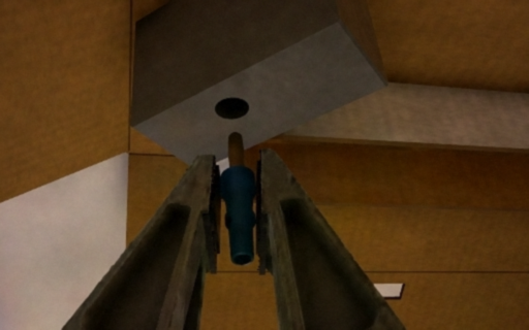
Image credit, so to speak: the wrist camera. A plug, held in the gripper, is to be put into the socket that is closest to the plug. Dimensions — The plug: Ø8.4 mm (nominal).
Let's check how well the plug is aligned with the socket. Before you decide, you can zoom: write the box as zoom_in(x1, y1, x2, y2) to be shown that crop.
zoom_in(120, 50, 330, 260)
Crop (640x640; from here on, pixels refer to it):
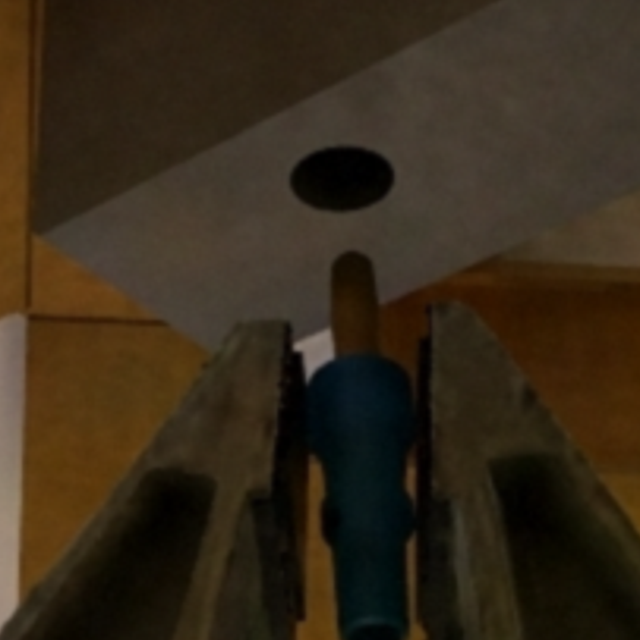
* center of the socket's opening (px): [342, 179]
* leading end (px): [351, 258]
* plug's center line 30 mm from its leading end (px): [368, 537]
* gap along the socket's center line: 7 mm
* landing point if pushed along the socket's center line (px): [346, 192]

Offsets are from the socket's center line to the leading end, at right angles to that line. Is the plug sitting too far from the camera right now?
Yes

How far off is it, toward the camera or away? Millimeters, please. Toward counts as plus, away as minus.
-2 mm

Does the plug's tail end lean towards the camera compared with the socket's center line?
yes

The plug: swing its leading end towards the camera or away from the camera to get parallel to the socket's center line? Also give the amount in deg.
towards, 10°

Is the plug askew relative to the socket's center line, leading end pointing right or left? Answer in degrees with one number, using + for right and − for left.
0
